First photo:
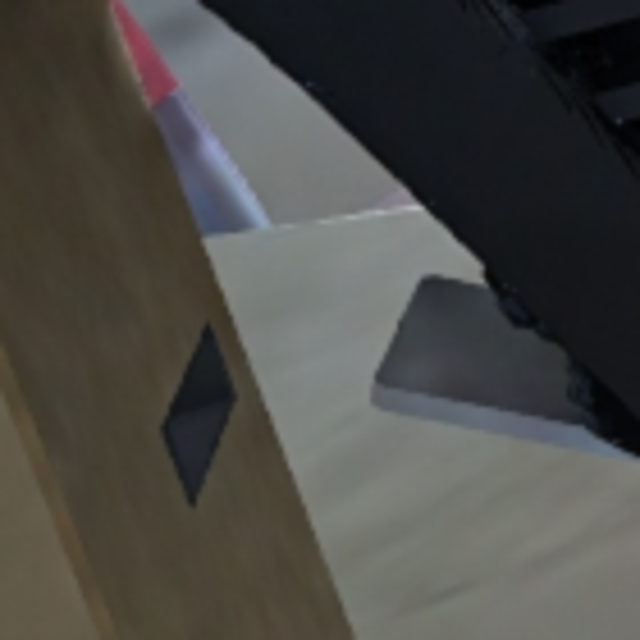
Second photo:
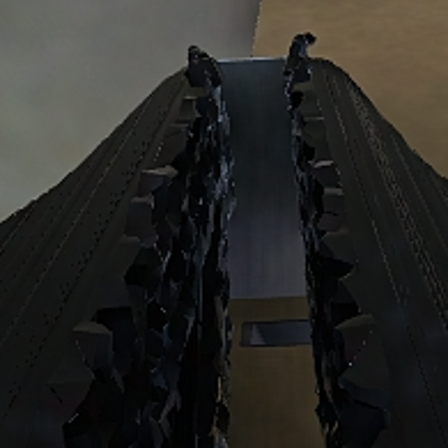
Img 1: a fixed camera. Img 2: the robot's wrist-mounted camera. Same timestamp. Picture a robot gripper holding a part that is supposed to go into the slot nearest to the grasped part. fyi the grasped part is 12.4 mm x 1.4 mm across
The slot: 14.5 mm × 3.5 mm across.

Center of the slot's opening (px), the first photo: (200, 411)
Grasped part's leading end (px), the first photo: (393, 337)
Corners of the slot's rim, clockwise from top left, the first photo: (206, 335), (231, 398), (193, 493), (167, 426)
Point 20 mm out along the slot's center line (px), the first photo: (586, 286)
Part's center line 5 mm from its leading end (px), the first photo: (492, 358)
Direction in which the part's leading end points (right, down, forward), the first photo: [-0.98, -0.20, 0.00]
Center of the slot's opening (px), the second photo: (304, 332)
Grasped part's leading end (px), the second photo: (276, 295)
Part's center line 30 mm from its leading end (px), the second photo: (258, 67)
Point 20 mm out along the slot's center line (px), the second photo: (269, 249)
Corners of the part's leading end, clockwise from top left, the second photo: (227, 295), (325, 289), (326, 294), (226, 300)
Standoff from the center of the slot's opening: 10 mm
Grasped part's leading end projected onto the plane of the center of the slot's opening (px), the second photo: (293, 333)
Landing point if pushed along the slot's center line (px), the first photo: (203, 399)
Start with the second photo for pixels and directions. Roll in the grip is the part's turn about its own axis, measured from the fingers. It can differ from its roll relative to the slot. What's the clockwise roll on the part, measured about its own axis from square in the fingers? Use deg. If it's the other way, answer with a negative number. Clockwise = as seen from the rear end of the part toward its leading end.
-0.8
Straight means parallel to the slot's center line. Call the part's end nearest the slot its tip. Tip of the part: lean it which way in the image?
Right
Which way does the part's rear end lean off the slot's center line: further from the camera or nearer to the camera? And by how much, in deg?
Further, 25.9°
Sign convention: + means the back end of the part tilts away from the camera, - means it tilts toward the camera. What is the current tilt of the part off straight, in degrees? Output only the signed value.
+25.9
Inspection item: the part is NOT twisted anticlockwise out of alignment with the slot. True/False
False
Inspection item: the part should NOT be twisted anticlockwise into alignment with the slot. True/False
True
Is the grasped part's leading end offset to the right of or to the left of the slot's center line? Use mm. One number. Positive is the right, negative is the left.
-1
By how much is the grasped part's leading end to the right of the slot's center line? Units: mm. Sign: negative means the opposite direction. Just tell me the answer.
-1
